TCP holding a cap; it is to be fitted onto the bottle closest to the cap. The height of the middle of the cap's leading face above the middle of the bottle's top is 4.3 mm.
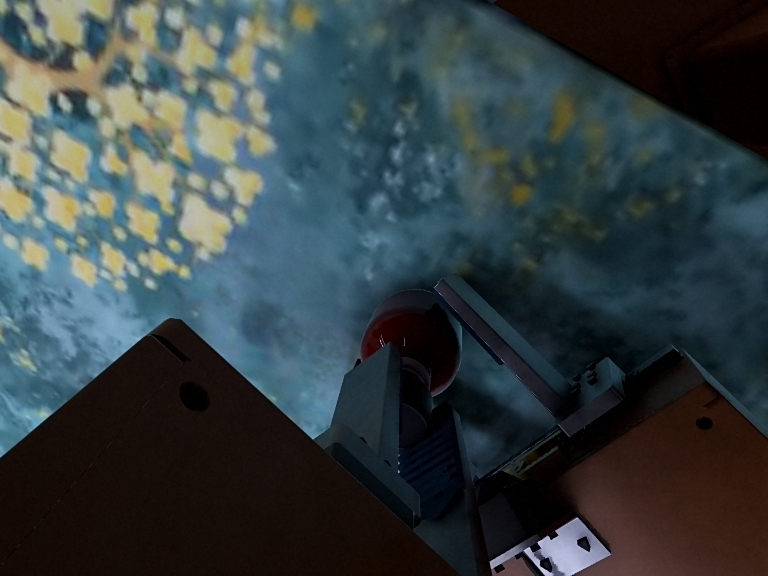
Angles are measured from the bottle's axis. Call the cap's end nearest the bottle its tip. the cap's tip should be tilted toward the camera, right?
no
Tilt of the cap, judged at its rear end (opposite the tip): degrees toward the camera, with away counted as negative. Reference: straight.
-6°
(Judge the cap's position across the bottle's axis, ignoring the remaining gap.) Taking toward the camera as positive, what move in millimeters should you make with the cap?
2 mm
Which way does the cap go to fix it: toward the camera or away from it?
Toward the camera, 2 mm.
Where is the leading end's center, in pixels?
[399, 398]
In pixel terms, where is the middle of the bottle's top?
[401, 388]
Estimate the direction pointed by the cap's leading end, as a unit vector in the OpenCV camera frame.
[0.16, -0.46, 0.87]
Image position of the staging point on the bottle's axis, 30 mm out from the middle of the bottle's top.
[389, 440]
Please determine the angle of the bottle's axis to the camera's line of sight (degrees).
36
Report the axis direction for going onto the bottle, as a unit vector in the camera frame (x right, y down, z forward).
[0.18, -0.37, 0.91]
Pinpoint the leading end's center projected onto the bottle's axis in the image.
[400, 394]
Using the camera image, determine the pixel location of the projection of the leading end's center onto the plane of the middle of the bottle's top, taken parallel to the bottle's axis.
[400, 392]
